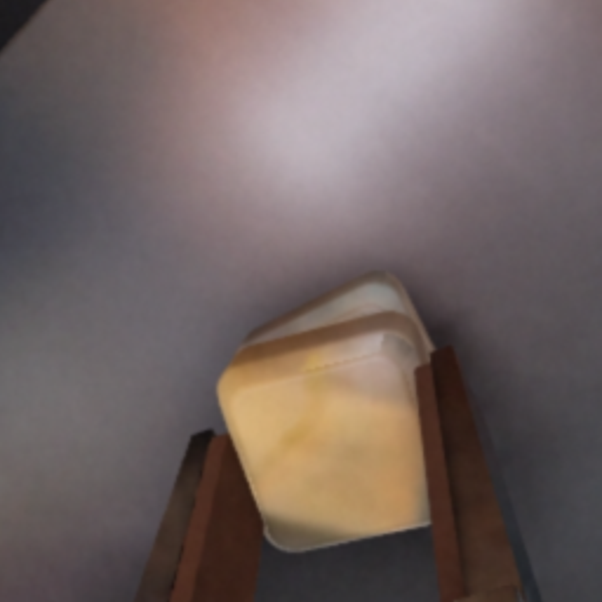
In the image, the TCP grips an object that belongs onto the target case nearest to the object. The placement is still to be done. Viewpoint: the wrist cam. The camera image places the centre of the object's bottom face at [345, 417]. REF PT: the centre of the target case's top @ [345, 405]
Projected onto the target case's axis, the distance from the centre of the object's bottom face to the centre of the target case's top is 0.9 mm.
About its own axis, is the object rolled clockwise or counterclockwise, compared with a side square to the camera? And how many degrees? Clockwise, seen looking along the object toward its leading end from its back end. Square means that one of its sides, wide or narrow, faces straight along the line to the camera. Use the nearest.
counterclockwise, 31°

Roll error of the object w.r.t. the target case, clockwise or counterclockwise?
clockwise

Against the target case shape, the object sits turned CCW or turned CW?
CW

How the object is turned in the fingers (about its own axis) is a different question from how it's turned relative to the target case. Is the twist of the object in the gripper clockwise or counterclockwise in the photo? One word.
clockwise

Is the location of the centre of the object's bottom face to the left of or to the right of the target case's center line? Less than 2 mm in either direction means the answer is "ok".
ok

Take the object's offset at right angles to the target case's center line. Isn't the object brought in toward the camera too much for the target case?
No

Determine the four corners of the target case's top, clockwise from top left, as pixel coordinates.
[229, 366], [381, 291], [462, 445], [310, 513]

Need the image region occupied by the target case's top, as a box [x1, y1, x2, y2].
[229, 291, 462, 513]

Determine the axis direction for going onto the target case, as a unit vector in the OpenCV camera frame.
[0.08, -0.13, 0.99]

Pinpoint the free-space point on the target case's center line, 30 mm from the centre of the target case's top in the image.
[322, 493]

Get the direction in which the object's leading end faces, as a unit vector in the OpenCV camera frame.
[0.10, -0.16, 0.98]

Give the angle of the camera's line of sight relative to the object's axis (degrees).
26°

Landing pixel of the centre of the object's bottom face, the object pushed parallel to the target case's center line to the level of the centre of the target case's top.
[345, 415]

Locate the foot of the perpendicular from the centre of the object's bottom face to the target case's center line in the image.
[344, 407]
